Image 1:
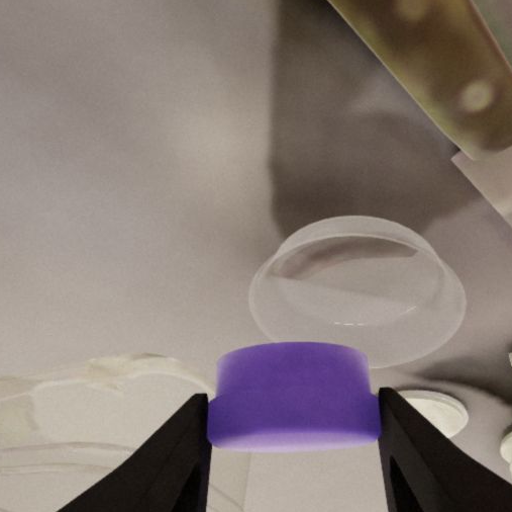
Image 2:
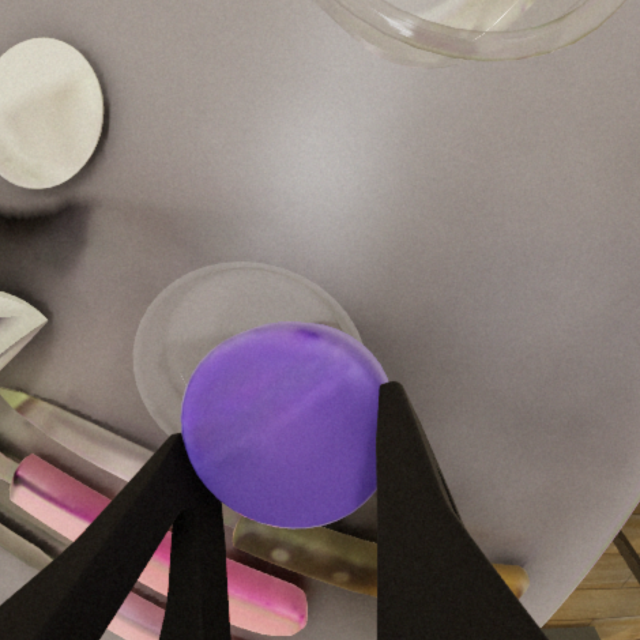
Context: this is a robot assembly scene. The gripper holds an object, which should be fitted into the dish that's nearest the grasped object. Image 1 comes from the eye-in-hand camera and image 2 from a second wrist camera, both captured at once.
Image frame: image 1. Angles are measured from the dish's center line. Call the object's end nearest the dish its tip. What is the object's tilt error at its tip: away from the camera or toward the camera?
The tip is off by 17° toward the camera.
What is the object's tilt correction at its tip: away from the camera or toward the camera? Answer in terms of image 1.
The tip needs 17° away from the camera.
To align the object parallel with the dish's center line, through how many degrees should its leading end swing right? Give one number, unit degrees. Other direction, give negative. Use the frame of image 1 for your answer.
7
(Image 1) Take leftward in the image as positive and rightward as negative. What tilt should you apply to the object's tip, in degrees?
-7°
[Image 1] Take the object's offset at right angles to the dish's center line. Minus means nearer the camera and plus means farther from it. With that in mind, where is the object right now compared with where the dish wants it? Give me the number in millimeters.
-2.2 mm
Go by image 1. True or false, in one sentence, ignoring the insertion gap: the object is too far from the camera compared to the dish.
False, it is not too far from the camera.
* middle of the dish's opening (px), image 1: (353, 310)
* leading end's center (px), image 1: (292, 363)
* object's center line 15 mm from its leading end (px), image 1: (294, 426)
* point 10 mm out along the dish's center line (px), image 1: (353, 340)
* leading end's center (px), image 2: (304, 407)
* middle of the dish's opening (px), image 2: (247, 376)
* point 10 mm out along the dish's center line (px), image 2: (241, 395)
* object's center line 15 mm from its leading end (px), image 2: (284, 430)
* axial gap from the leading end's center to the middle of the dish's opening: 20.3 mm
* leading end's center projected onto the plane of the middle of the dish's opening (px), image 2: (307, 366)
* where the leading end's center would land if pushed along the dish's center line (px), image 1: (300, 301)
